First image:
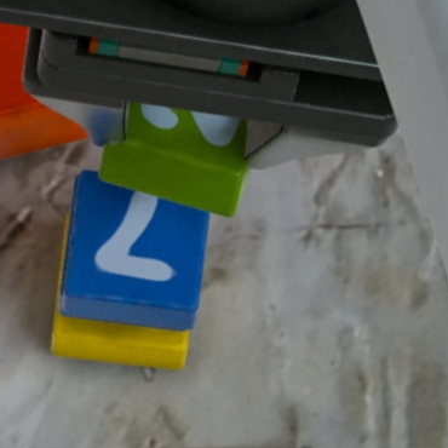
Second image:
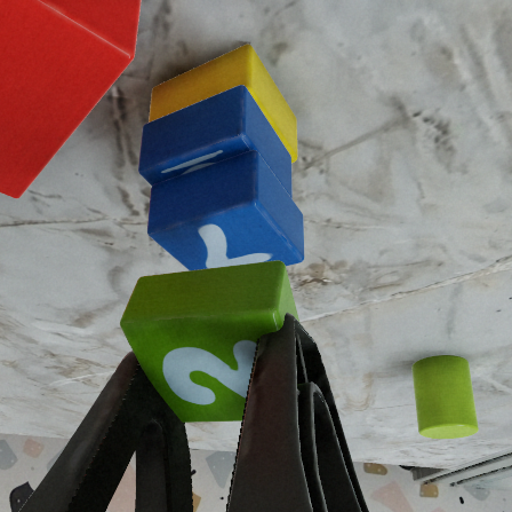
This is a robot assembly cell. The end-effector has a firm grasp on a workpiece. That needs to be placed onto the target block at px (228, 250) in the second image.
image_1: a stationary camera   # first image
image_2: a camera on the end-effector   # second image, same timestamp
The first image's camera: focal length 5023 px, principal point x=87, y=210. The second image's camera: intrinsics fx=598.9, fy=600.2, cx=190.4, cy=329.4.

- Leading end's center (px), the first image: x=182, y=153
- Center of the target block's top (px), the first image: x=139, y=238
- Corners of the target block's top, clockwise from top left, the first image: x=79, y=167, x=213, y=183, x=199, y=310, x=64, y=295
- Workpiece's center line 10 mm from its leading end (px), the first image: x=189, y=119
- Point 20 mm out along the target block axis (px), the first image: x=143, y=206
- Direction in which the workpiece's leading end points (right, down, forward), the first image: [-0.12, 0.66, 0.74]
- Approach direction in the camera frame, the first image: [-0.04, 0.33, 0.94]
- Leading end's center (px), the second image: x=227, y=322
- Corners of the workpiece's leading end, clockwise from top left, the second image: x=136, y=273, x=284, y=255, x=313, y=368, x=182, y=375
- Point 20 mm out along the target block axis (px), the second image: x=225, y=328
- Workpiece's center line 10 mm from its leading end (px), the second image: x=218, y=359
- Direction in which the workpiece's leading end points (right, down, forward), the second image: [0.21, -0.69, 0.69]
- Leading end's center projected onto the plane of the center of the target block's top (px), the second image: x=230, y=218
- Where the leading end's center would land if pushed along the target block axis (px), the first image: x=176, y=193
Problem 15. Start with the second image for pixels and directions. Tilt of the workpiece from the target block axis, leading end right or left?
Right
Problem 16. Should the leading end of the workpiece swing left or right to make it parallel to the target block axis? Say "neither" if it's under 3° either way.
Left
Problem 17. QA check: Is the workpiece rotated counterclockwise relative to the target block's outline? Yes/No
No
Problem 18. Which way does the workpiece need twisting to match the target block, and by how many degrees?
Counterclockwise, 11°
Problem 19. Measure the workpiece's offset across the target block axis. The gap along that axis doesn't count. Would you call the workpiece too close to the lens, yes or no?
Yes
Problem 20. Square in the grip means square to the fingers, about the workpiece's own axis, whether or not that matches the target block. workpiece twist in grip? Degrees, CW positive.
+11°
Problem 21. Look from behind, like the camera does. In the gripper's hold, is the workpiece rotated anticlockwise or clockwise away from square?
It's rotated clockwise by 11 degrees.
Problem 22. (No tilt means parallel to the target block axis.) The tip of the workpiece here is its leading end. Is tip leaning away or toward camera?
away
